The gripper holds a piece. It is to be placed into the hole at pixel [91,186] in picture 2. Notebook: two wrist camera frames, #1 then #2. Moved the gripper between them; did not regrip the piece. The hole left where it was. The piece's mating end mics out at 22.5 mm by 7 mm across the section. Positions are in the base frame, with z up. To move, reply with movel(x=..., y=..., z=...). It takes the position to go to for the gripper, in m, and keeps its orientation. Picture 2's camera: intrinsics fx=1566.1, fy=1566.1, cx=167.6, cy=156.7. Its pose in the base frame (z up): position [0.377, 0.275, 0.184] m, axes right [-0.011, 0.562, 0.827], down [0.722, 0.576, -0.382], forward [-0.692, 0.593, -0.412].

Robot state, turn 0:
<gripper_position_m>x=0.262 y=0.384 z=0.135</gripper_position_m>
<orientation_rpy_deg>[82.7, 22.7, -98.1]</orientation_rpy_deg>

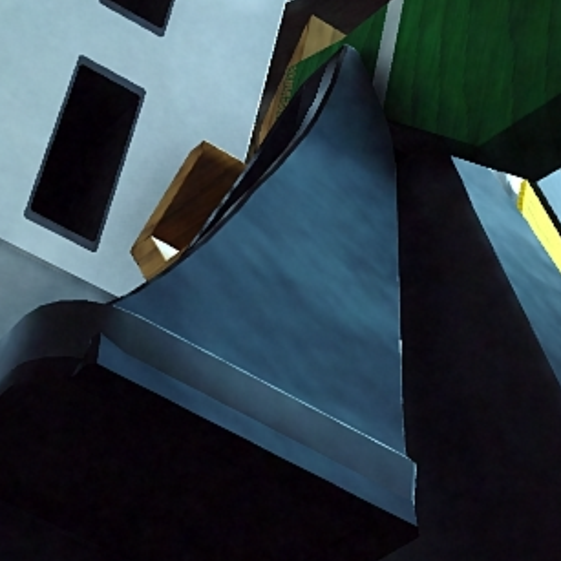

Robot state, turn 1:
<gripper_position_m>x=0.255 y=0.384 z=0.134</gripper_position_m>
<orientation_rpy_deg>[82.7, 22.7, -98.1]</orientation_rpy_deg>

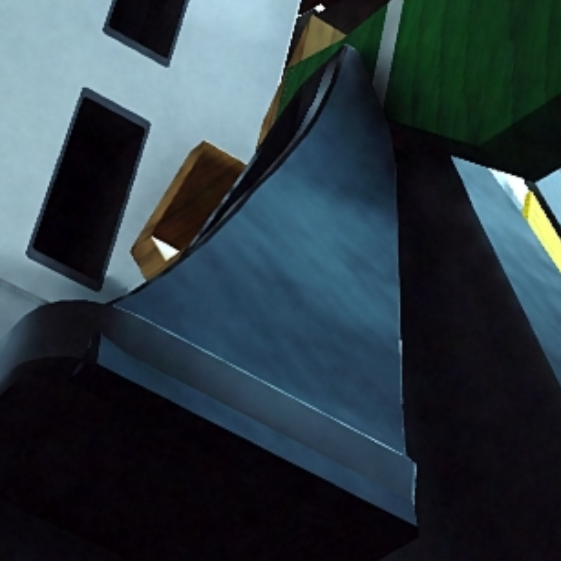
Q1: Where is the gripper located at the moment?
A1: x=0.255 y=0.384 z=0.134
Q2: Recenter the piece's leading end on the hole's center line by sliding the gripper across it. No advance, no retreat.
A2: movel(x=0.246, y=0.375, z=0.132)
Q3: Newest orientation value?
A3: [82.7, 22.7, -98.1]
